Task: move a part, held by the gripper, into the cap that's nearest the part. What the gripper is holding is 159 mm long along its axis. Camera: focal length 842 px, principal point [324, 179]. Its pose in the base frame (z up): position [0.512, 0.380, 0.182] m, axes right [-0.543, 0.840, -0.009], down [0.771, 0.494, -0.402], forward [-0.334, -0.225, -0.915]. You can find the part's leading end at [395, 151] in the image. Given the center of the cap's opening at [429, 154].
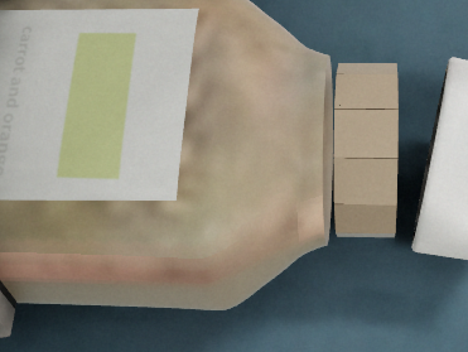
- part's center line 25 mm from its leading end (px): [274, 150]
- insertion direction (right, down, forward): [0.98, 0.19, -0.09]
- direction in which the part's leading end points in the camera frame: [1.00, 0.01, -0.06]
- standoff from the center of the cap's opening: 7.1 mm
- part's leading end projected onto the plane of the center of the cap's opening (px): [429, 157]

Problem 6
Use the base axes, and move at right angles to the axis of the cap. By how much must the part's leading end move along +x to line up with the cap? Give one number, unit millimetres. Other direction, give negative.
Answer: -3.1

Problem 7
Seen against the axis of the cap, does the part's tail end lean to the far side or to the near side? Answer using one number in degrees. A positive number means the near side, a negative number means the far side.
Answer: 3

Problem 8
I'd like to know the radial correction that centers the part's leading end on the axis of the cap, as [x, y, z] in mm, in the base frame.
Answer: [-3.1, -1.2, -5.2]

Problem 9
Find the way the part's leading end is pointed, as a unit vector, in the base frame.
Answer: [-0.51, 0.86, 0.04]
